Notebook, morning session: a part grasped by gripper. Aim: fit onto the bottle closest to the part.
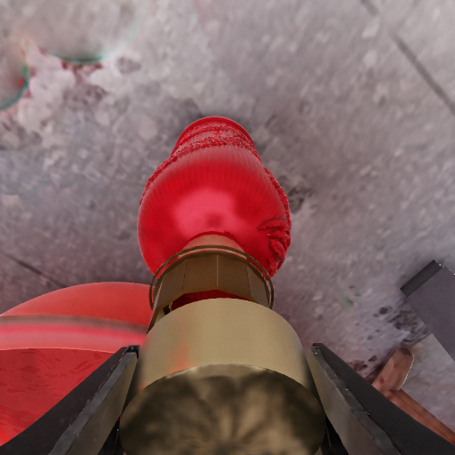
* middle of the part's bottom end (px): (221,361)
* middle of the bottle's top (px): (211,337)
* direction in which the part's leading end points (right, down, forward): [-0.03, -0.44, 0.90]

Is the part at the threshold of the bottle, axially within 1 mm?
no
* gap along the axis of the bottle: 0.0122 m

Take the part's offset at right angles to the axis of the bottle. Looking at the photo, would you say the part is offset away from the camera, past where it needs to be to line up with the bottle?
No

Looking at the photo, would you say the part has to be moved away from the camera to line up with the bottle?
Yes
